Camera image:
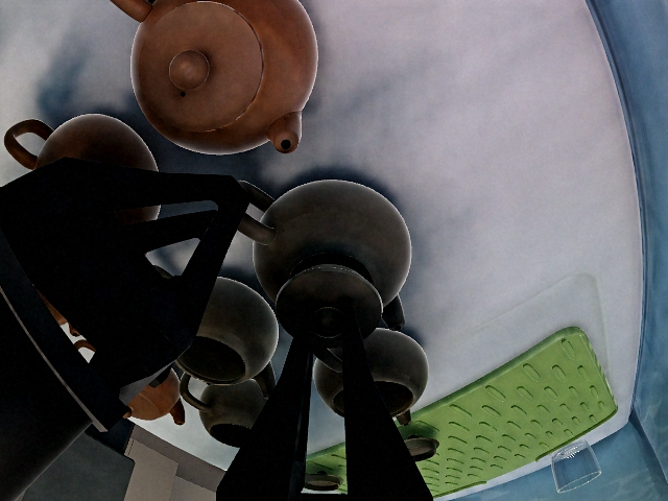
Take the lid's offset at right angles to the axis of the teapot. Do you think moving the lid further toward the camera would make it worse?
Yes
